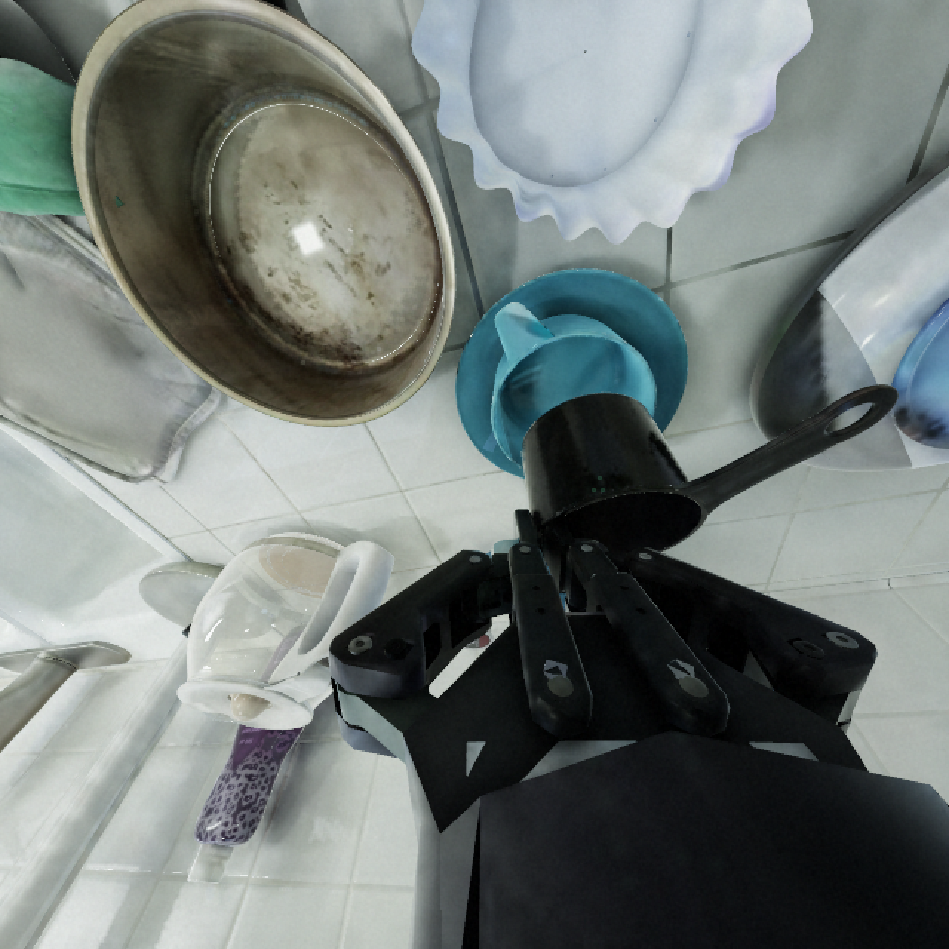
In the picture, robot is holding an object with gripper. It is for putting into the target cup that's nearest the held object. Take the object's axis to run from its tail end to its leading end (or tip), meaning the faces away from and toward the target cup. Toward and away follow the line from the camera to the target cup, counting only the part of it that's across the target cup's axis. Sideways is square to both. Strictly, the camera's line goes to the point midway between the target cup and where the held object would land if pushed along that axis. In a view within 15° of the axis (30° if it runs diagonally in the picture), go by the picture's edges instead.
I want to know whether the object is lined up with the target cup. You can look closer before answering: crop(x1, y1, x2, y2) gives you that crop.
crop(460, 260, 760, 560)
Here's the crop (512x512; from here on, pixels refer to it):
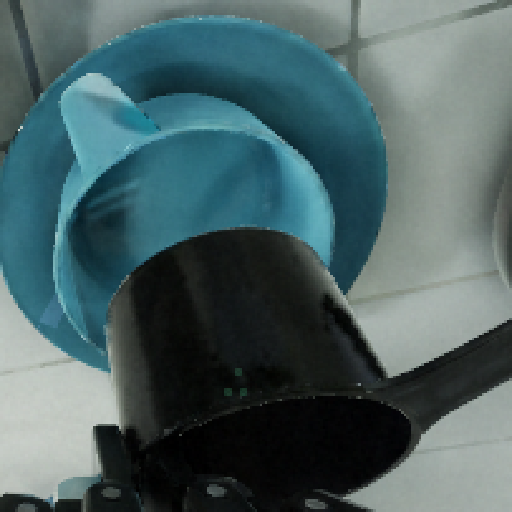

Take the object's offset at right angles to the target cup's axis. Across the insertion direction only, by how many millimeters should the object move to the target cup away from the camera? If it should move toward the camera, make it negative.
-7.4 mm

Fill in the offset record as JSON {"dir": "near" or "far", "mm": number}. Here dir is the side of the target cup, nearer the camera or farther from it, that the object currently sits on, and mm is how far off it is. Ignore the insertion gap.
{"dir": "far", "mm": 7.4}

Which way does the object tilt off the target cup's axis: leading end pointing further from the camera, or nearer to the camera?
Nearer

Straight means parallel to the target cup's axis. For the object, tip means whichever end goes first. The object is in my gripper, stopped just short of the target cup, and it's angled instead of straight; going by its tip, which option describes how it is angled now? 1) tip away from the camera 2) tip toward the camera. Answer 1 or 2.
2
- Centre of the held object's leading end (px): [209, 304]
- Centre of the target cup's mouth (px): [190, 266]
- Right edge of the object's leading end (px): [318, 267]
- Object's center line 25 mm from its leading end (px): [230, 365]
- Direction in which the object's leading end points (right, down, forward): [-0.07, -0.80, 0.59]
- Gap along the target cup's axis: 14.8 mm
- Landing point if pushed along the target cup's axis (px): [201, 281]
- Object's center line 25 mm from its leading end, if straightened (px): [226, 350]
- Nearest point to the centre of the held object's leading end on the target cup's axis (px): [198, 288]
